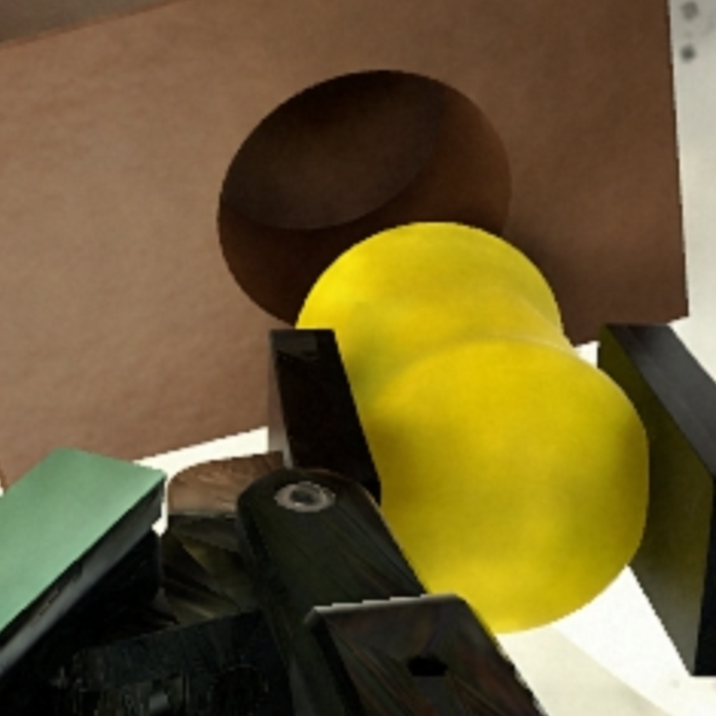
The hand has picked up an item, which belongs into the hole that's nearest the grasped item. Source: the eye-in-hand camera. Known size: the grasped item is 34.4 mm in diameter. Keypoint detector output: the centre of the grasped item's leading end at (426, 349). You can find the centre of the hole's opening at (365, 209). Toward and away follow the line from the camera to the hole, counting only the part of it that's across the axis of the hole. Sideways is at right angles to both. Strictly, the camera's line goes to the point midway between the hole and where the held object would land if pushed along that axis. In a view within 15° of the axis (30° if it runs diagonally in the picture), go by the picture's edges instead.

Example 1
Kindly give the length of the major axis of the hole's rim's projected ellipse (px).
301 px
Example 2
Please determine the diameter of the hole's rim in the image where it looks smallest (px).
254 px
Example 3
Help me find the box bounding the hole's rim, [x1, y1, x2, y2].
[217, 70, 510, 335]
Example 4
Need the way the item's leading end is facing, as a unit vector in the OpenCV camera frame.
[0.01, -0.29, 0.96]
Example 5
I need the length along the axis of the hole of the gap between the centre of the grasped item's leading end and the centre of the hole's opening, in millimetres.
5 mm
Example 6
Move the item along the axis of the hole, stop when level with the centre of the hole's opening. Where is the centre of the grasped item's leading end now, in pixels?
(416, 328)
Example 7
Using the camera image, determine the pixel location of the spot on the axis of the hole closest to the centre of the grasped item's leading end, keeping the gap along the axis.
(375, 229)
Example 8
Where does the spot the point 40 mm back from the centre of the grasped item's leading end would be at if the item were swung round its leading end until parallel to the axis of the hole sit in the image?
(530, 558)
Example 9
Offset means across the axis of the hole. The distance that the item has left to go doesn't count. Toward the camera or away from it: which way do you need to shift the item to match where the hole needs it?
Toward
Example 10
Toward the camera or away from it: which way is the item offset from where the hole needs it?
Away
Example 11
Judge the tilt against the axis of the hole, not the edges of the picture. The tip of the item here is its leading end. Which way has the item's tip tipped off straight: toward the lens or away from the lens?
Away from the lens, by 14°.
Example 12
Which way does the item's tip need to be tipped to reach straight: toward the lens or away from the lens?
Toward the lens, by 14°.
